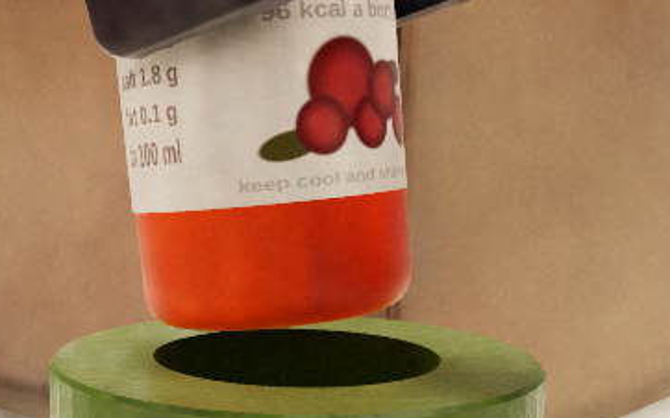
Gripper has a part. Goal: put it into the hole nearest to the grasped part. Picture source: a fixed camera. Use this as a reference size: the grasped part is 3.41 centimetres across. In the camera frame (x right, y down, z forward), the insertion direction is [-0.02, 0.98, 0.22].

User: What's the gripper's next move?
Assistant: Swing the part's rear end 6° right and 2° closer to the camera, pivoting on its lower end. Shift the part 2.3 mm right and 2.8 mm closer to the camera. Then slide it straight in.

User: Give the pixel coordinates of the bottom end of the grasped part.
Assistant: [279, 313]

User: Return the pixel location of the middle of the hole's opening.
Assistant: [296, 354]

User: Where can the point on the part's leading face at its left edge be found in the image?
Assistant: [155, 324]

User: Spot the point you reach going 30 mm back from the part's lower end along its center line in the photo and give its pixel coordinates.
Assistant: [258, 71]

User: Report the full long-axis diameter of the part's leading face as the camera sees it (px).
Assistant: 251 px

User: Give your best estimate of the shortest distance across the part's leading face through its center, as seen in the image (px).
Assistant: 33 px

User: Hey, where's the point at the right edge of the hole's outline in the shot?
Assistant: [440, 357]

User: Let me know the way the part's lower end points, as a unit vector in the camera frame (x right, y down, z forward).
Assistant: [0.09, 0.98, 0.18]

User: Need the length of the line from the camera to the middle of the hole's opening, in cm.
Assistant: 15.0 cm

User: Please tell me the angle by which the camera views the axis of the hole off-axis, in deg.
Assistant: 78°

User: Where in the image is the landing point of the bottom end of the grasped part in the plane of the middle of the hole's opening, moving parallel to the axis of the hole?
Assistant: [279, 349]
